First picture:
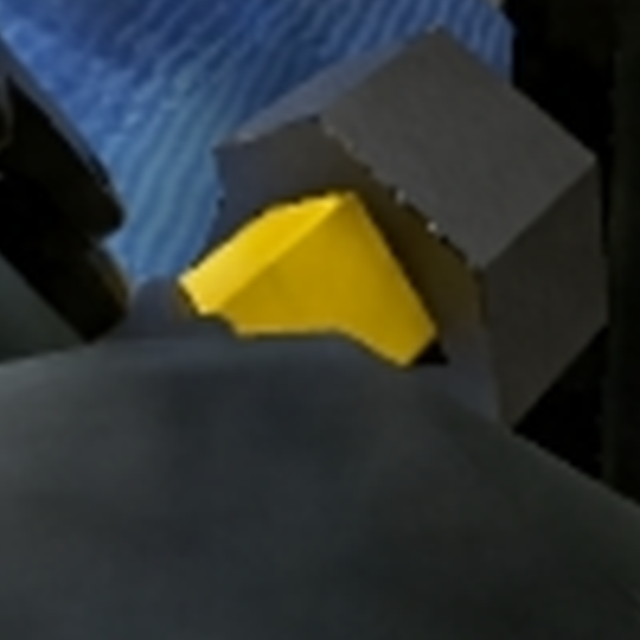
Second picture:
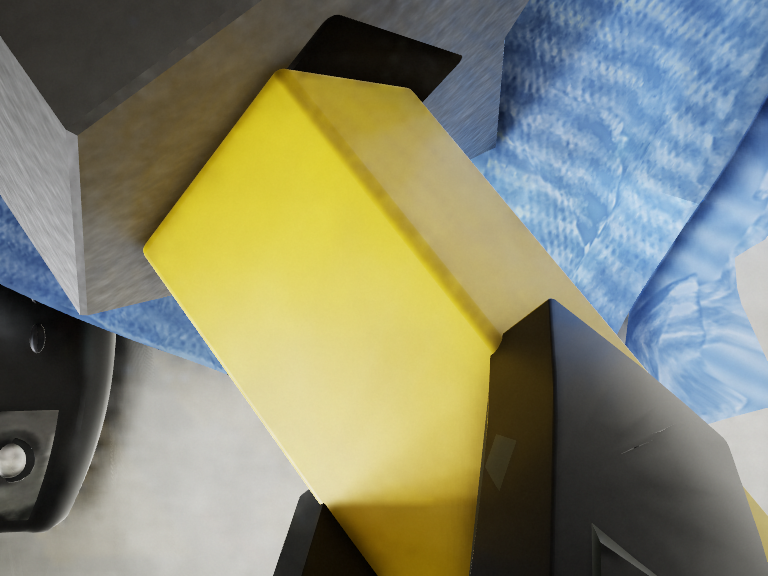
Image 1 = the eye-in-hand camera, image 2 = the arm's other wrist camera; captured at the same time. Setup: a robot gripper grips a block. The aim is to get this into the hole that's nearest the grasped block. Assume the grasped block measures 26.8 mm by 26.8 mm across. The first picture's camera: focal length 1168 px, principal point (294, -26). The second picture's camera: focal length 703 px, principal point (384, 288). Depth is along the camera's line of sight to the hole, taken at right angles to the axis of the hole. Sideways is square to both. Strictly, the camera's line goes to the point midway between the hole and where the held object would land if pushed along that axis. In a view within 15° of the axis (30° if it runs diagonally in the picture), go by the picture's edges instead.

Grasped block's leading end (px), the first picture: (351, 267)
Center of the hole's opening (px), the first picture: (345, 285)
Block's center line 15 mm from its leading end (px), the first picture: (289, 321)
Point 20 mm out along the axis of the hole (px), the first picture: (262, 357)
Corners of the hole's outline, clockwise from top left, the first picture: (251, 213), (352, 192), (452, 366), (339, 366)
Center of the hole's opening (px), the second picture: (319, 142)
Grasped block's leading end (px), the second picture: (281, 161)
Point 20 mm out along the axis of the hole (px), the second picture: (422, 273)
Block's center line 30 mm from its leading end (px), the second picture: (442, 370)
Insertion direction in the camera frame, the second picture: [-0.60, -0.78, 0.17]
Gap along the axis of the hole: 0.1 mm
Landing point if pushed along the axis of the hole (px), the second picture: (280, 161)
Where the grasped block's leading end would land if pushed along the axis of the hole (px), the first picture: (351, 267)
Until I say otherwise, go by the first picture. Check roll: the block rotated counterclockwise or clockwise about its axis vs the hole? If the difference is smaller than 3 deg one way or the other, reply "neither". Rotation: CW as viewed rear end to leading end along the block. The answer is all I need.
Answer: neither
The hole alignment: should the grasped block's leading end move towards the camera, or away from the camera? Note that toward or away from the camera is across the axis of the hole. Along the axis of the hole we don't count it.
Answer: Away
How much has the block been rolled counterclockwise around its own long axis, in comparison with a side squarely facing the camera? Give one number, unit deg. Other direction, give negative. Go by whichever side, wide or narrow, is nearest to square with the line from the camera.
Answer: -17.3
